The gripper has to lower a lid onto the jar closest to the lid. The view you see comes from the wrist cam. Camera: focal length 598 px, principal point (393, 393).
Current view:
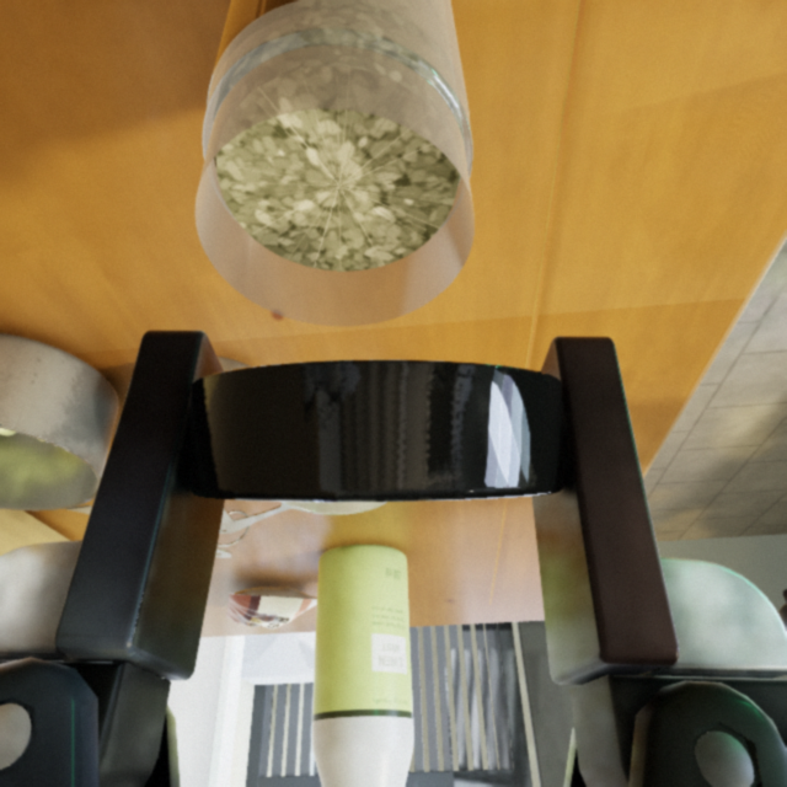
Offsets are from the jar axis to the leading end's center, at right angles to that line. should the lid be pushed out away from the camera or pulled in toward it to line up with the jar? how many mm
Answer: pulled in toward the camera, 3.5 mm
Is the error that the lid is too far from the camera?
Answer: Yes
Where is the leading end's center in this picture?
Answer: (378, 389)
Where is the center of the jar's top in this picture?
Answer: (339, 185)
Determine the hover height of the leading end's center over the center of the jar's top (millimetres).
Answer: 35.5 mm
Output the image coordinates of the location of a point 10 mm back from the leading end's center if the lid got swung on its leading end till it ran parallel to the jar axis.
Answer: (379, 460)
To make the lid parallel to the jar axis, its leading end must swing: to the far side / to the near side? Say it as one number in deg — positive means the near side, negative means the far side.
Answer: -27
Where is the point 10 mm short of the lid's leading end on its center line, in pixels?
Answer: (378, 468)
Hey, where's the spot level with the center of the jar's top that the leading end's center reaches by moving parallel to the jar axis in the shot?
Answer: (375, 205)
